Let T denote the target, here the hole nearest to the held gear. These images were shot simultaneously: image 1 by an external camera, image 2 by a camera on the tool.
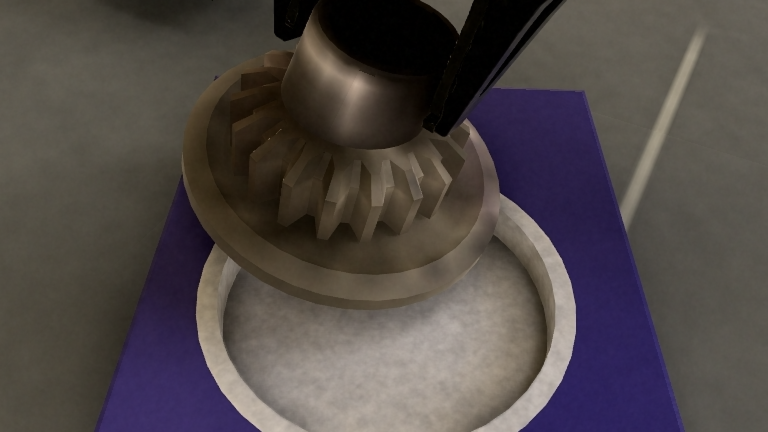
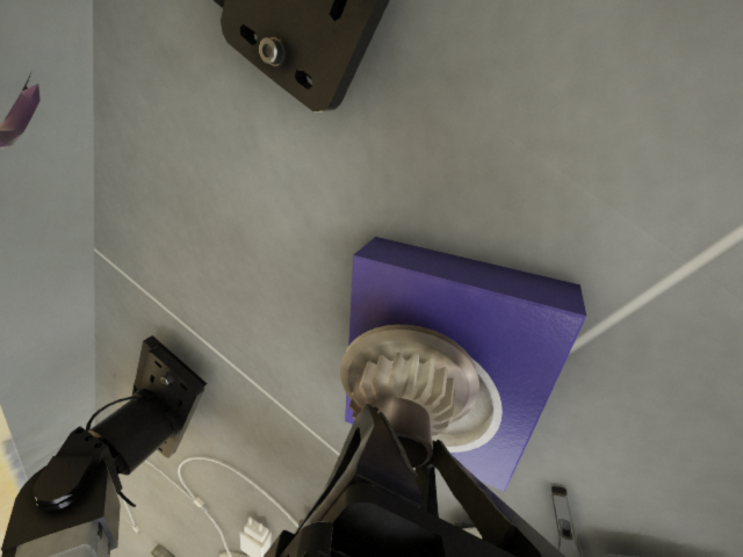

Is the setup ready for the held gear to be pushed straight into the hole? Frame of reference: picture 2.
No. Tilt the held gear's tail end 14° left and 3° toward the camera, pivoting on its leading end. Shift the held gear 15.5 mm right and 22.7 mm away from the camera. Then push it straight in.
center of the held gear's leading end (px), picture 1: (343, 173)
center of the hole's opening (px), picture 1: (387, 285)
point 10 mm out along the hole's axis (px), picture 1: (388, 257)
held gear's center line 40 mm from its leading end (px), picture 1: (385, 45)
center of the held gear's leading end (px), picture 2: (407, 376)
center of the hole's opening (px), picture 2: (427, 397)
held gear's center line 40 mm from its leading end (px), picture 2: (399, 440)
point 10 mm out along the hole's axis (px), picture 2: (422, 409)
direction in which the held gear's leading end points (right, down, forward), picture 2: [0.19, -0.54, 0.82]
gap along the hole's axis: 13.2 mm
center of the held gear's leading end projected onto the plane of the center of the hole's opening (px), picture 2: (414, 362)
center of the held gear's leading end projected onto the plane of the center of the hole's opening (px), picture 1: (344, 211)
